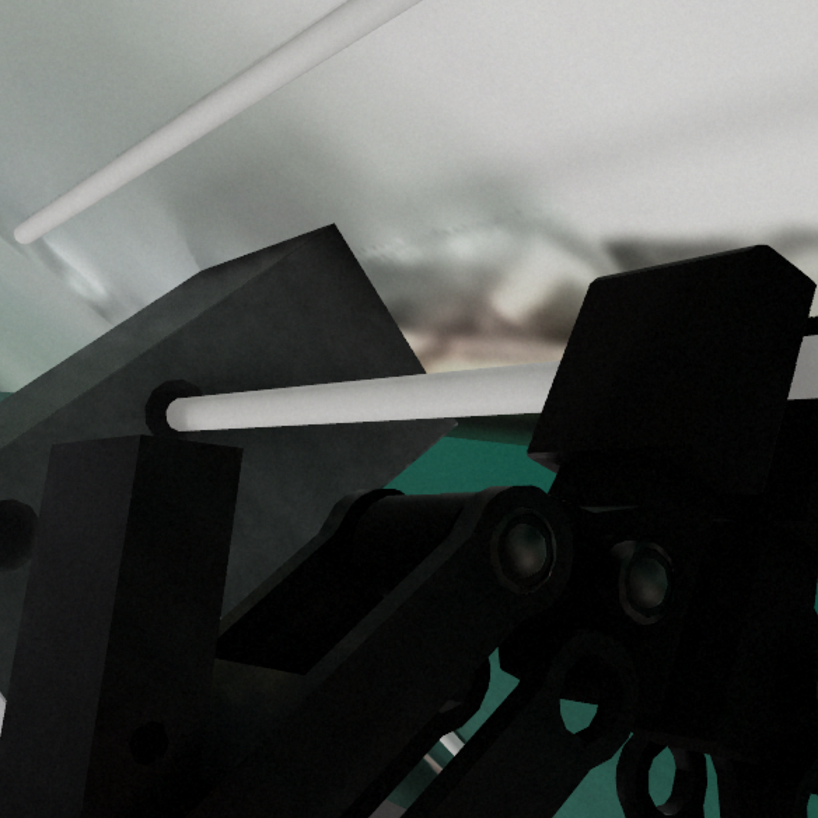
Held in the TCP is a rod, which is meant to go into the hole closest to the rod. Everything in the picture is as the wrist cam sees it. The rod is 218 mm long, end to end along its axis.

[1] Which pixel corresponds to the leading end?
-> (180, 414)
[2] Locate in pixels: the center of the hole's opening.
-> (176, 412)
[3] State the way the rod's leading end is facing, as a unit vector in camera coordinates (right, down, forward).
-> [-0.61, 0.16, 0.78]
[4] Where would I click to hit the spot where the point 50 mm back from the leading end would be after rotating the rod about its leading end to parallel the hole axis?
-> (336, 395)
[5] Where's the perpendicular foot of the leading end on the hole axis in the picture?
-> (180, 411)
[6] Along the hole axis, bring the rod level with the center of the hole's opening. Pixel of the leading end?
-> (176, 415)
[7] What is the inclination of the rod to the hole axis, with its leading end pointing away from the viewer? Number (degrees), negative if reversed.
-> -3
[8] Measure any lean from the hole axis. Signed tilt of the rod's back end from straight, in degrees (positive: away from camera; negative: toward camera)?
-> +3°
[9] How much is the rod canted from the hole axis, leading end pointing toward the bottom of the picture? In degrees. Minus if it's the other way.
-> -1
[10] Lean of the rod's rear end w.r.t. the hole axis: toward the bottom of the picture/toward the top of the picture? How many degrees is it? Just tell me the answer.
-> Down, 1°
